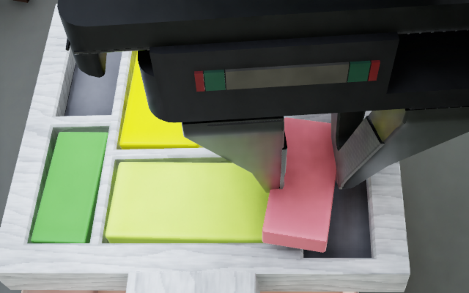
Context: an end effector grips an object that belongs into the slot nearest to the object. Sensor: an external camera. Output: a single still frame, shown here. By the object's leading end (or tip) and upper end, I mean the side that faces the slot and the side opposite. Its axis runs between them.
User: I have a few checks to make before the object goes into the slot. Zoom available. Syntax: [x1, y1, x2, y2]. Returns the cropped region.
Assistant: [190, 63, 420, 293]
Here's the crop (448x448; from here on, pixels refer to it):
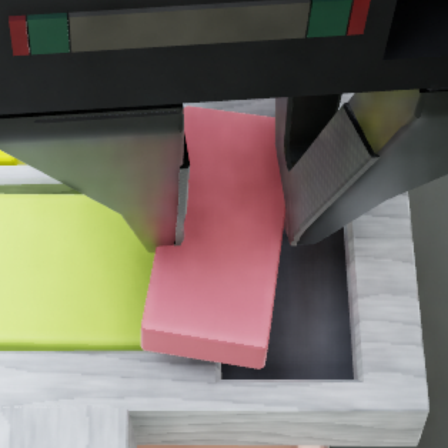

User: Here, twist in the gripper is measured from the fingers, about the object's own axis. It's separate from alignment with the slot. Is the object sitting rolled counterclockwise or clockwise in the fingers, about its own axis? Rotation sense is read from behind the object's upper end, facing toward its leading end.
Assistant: clockwise

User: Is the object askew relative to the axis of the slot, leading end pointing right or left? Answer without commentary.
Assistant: left

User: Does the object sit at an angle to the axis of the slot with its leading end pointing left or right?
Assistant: left

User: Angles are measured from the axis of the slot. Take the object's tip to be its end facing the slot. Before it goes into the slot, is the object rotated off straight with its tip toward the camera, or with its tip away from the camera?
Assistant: It's rotated with its tip toward the camera.

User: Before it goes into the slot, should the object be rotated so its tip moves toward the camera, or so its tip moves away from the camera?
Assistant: It should be rotated so its tip moves away from the camera.

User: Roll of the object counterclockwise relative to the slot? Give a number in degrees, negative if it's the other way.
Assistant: -8

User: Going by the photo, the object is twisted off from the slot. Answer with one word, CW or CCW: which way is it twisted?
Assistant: CW

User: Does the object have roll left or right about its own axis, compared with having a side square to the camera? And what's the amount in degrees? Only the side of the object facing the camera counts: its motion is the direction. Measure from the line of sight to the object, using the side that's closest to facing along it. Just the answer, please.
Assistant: left, 3 deg

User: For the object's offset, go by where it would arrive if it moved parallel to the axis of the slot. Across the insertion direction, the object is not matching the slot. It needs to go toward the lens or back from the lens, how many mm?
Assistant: Back from the lens, 1.7 mm.

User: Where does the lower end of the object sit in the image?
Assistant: [220, 243]

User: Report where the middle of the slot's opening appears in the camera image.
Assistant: [283, 248]

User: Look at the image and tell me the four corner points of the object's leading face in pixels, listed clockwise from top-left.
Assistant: [182, 130], [293, 145], [263, 371], [139, 351]

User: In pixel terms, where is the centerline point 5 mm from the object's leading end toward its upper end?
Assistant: [222, 226]

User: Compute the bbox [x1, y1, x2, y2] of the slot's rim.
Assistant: [215, 129, 361, 379]

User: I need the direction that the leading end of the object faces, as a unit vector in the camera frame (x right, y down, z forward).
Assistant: [0.04, 0.58, 0.82]

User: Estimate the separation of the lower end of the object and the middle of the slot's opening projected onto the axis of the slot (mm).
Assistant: 5.3 mm

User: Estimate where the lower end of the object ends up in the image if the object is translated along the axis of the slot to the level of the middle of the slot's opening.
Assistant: [221, 257]
